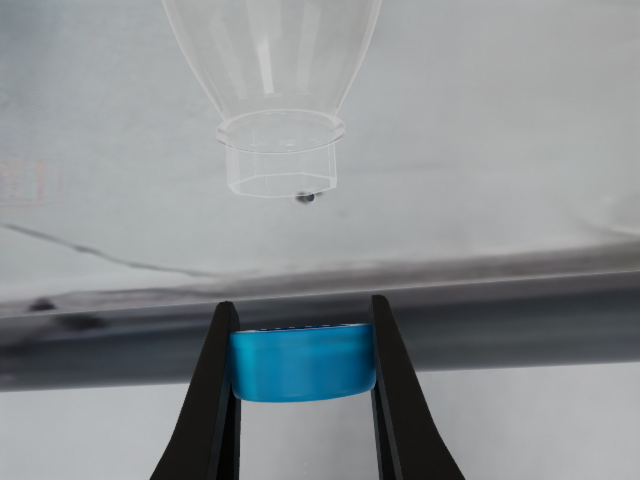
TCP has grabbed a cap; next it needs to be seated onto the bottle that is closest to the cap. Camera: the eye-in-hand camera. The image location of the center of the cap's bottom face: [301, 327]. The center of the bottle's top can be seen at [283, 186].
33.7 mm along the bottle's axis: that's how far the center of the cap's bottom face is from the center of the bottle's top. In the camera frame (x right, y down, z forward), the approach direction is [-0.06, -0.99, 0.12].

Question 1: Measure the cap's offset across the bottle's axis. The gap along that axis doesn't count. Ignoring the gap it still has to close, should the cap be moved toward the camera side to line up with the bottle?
No
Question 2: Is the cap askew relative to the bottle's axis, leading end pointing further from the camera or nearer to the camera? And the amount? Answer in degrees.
1° further
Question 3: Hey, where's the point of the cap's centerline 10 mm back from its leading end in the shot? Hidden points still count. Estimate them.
[303, 372]
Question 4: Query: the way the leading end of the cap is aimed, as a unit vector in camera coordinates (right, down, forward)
[-0.06, -0.99, 0.13]
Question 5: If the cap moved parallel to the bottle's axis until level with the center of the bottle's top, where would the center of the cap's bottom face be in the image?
[293, 183]
